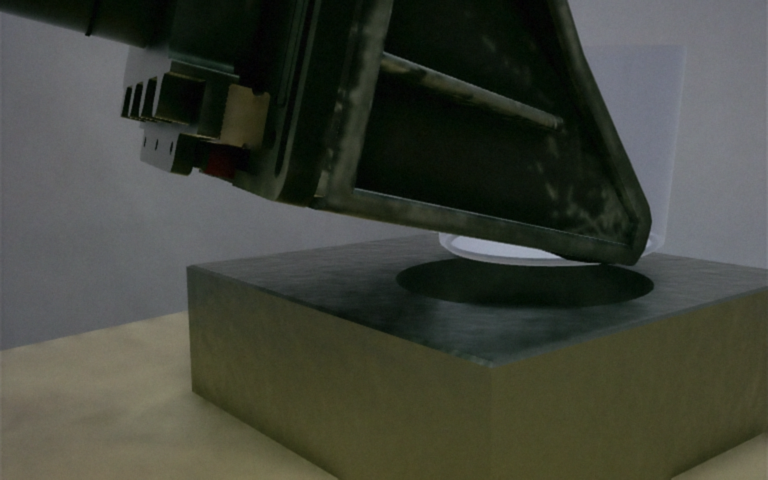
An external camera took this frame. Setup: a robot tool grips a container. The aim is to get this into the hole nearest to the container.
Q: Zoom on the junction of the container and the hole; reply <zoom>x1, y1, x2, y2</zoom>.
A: <zoom>300, 10, 750, 460</zoom>
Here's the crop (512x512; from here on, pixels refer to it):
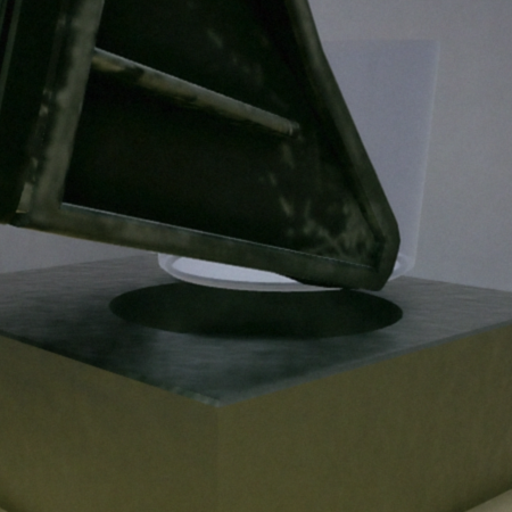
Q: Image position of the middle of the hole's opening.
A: (252,305)
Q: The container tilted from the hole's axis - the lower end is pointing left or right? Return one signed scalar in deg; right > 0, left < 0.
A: 1
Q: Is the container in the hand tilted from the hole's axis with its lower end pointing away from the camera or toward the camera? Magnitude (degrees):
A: Away, 1°
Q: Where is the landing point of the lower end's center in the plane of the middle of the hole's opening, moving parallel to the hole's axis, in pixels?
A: (283,286)
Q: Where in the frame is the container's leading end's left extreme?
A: (160,267)
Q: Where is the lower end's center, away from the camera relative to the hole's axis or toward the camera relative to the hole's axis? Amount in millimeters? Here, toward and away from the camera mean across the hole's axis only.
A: Away, 20.6 mm
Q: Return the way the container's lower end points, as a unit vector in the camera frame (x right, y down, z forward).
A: [0.04, 0.98, 0.17]
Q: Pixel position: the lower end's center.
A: (283,267)
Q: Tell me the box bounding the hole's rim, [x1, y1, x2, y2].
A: [109, 280, 402, 339]
